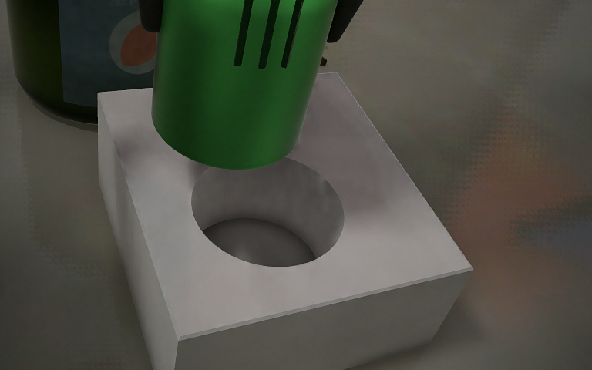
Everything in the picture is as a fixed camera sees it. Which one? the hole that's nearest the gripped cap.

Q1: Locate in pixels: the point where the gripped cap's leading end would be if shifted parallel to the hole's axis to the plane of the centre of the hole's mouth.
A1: (218, 174)
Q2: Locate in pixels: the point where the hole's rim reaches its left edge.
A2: (192, 190)
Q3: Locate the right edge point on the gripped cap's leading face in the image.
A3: (300, 134)
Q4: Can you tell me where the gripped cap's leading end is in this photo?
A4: (227, 118)
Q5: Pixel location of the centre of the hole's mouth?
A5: (269, 205)
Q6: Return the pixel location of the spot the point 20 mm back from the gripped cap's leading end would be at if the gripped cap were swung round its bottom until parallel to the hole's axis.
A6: (238, 50)
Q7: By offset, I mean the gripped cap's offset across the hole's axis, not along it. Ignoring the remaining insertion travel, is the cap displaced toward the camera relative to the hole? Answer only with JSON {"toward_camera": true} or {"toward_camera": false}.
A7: {"toward_camera": false}
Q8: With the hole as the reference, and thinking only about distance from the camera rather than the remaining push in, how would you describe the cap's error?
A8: Further from the camera than the target
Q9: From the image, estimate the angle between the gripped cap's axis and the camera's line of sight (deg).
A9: 50.6°
